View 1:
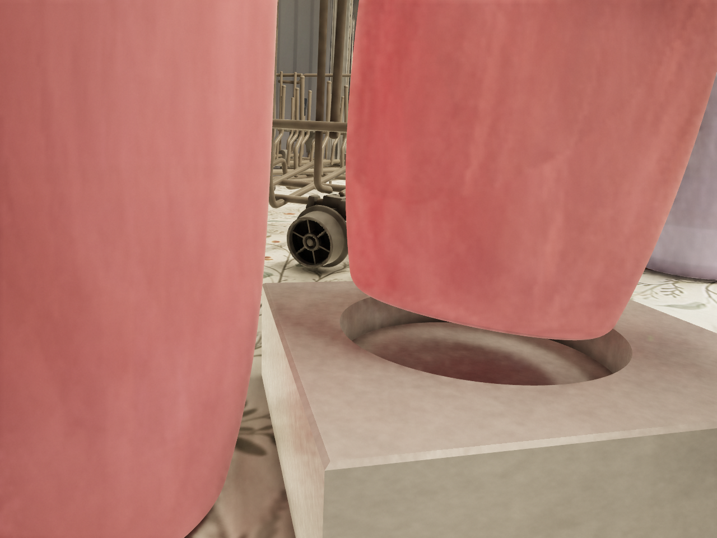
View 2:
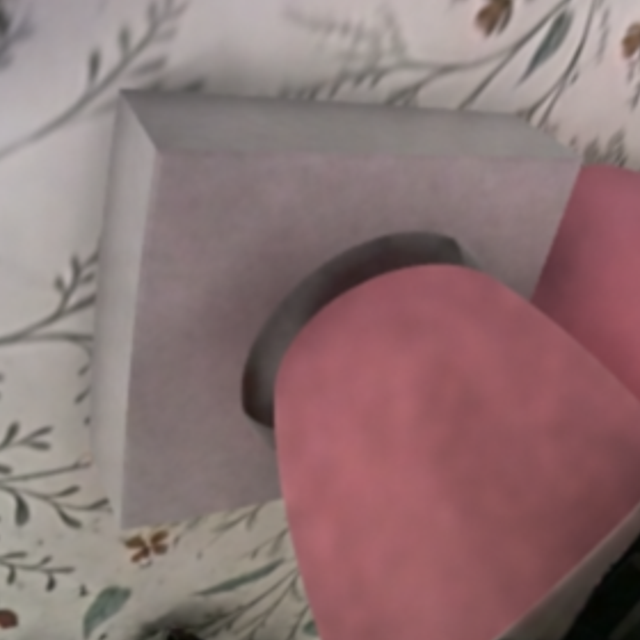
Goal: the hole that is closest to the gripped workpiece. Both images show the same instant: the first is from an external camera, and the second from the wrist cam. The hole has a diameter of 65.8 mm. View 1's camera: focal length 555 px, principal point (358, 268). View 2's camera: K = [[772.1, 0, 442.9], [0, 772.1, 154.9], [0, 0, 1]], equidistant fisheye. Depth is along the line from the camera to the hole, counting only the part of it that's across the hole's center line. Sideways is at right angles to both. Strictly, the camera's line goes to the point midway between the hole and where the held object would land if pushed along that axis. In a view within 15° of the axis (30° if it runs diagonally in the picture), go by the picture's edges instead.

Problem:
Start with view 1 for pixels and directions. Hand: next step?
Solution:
Tilt the gripped workpiece's back end 5 deg left and 9 deg closer to the camera, pivoting on its leading end. Shift the gripped workpiece 1 mm right and 3 mm farther from the camera. Then slide it straight in.
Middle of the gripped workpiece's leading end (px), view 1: (473, 309)
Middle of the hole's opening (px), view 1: (478, 325)
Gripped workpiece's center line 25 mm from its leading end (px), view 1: (494, 201)
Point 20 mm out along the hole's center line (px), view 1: (486, 242)
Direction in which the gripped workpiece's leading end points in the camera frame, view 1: [-0.17, 0.98, 0.10]
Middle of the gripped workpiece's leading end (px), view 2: (396, 359)
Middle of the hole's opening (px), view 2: (374, 355)
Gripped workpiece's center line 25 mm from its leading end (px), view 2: (441, 440)
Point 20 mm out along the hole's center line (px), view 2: (421, 410)
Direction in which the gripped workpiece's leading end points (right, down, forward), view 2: [-0.41, -0.50, 0.77]
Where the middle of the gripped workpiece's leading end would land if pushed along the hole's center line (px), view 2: (385, 347)
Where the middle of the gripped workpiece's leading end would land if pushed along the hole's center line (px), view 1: (472, 329)
